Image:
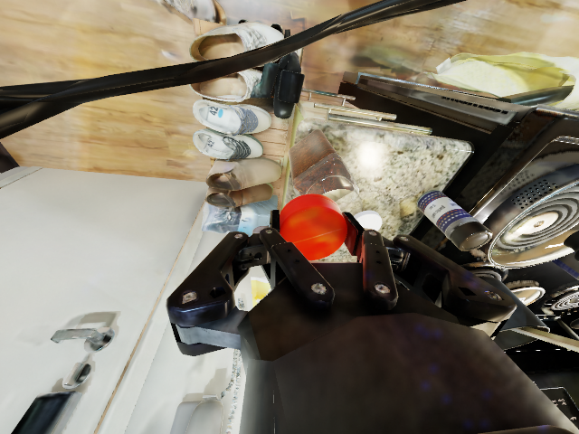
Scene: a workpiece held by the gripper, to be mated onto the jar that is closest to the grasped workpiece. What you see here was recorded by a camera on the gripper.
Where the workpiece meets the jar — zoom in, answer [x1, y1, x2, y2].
[190, 90, 400, 300]
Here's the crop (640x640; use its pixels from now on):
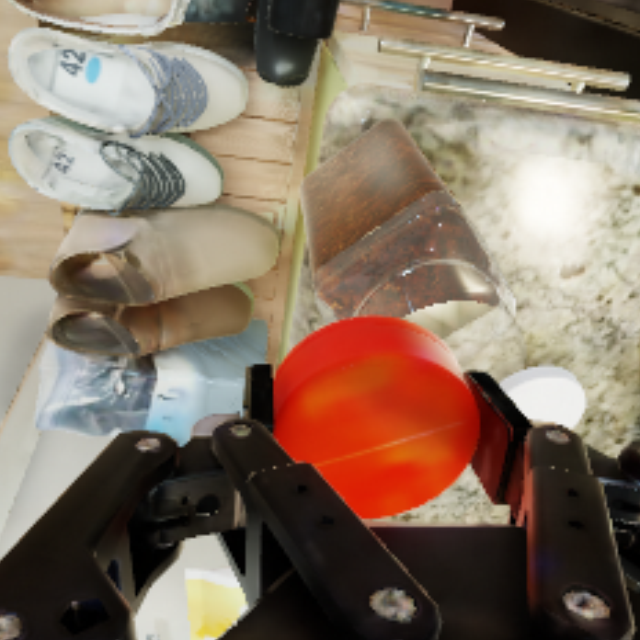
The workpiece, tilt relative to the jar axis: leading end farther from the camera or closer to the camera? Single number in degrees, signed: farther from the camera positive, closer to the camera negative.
+7
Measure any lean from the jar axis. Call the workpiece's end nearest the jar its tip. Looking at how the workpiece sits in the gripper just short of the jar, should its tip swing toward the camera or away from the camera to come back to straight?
Its tip should swing 7° toward the camera.
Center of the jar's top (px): (443, 371)
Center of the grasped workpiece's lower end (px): (365, 399)
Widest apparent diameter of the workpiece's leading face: 193 px
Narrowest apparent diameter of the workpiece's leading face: 154 px
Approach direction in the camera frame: [-0.07, -0.64, 0.76]
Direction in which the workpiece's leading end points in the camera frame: [-0.05, -0.54, 0.84]
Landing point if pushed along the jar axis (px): (360, 380)
